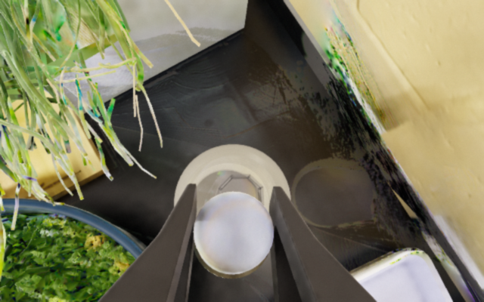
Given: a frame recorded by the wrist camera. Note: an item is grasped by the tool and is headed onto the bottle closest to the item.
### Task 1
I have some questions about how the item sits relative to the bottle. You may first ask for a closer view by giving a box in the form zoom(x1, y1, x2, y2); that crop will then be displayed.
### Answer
zoom(130, 122, 310, 302)
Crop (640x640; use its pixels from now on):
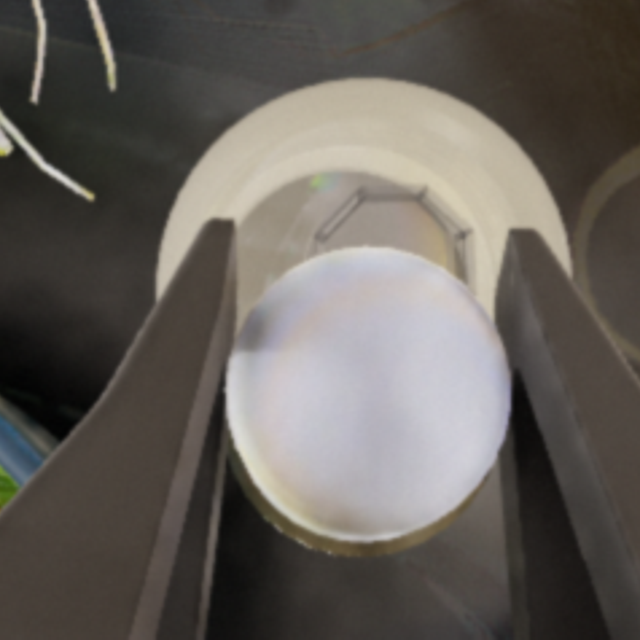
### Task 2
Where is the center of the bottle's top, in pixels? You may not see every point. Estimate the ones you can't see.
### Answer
(396, 264)
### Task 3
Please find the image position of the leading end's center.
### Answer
(362, 407)
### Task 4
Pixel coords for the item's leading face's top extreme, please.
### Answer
(361, 269)
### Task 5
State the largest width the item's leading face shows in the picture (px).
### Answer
287
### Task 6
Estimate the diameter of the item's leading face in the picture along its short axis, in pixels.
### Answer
278
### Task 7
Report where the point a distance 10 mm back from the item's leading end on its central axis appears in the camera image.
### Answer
(366, 394)
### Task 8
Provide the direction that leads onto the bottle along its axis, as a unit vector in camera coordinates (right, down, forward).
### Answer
[-0.07, 0.18, 0.98]
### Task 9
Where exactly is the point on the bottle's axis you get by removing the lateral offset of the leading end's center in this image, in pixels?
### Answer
(417, 251)
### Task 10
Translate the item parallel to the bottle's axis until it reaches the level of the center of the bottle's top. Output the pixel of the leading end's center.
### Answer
(351, 388)
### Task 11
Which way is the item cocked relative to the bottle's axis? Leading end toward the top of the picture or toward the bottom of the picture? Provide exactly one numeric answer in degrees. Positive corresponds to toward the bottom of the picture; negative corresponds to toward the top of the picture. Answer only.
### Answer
11.8
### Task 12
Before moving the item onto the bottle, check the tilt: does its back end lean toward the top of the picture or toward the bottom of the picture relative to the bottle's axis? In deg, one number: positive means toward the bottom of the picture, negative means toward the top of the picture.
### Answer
-11.8
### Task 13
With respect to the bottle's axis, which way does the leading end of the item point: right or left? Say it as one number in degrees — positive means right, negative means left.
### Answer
0.0
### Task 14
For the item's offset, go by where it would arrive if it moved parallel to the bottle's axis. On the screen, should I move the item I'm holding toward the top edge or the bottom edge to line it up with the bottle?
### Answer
top
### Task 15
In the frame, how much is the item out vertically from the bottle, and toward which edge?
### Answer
18.1 mm, toward the bottom edge
